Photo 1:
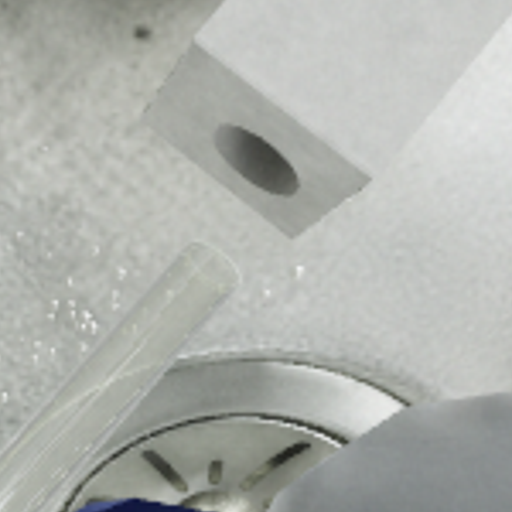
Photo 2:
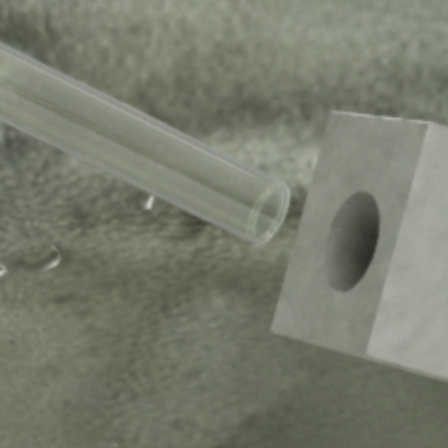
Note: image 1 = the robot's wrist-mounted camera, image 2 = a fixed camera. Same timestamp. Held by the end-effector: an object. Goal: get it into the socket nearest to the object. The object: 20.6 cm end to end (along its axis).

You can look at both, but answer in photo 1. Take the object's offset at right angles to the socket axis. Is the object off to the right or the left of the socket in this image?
The right

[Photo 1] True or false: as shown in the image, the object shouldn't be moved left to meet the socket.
False

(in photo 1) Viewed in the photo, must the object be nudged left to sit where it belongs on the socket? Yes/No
Yes

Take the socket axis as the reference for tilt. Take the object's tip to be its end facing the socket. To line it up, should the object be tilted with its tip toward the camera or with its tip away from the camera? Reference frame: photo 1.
Tilt it 8.7° with its tip toward the camera.

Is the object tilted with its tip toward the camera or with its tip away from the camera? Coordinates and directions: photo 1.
It's tilted 8.7° with its tip away from the camera.

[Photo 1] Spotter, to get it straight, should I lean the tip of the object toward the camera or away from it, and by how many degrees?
Toward the camera, 8.7°
